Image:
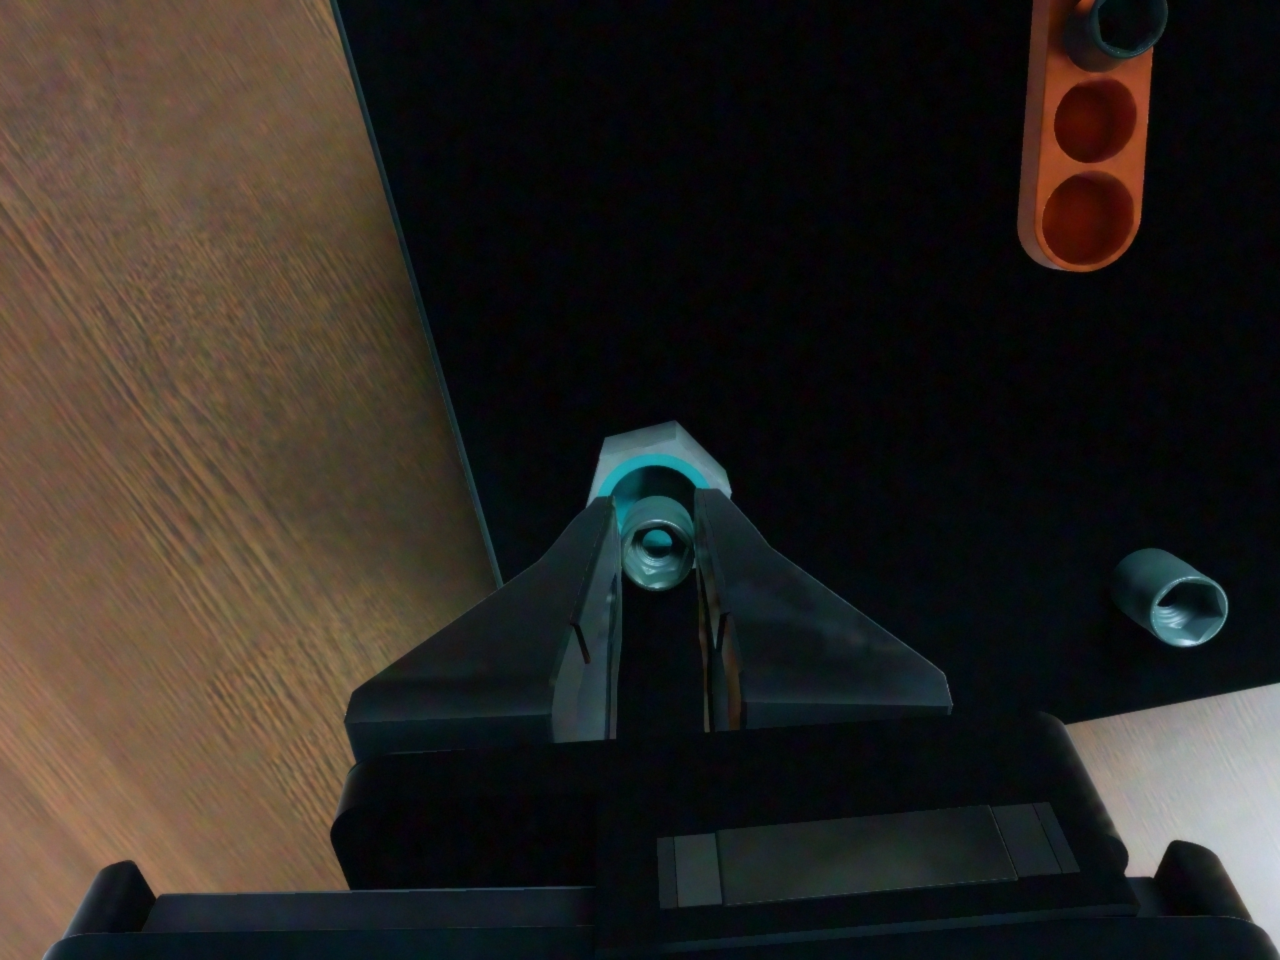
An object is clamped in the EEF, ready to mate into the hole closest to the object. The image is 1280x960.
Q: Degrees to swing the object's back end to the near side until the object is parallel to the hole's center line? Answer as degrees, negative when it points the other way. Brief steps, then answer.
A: If it were straight, the object would be seen about 18° from end-on
It's seen about 14° from end-on
Its back end leans 18 - 14 = 4° to the near side, so its leading end points to the far side
=> -4

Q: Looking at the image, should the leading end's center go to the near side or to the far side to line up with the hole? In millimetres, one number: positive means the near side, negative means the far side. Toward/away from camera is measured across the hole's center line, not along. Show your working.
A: Leading end at [657, 530], hole at [655, 512]
Gap along the axis ≈ 1.4 mm
Pushed straight in, it lands at [657, 528]
Its miss has a component of 15.6 px to the far side
Scale that way ≈ 4.83 px/mm
Offset = 15.6 / 4.83 = 3.2 mm
=> 3.2

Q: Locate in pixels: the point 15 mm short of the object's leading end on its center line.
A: [657, 550]

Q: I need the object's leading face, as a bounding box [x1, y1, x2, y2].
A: [621, 495, 692, 564]

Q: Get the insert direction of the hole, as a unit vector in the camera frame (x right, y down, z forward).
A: [0.02, -0.25, 0.97]

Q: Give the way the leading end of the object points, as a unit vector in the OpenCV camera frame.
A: [0.02, -0.19, 0.98]

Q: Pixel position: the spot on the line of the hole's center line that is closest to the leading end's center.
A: [655, 514]

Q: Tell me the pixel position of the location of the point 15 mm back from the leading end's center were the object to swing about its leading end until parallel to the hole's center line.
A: [656, 555]

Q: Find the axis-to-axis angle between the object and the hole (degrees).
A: 4 degrees
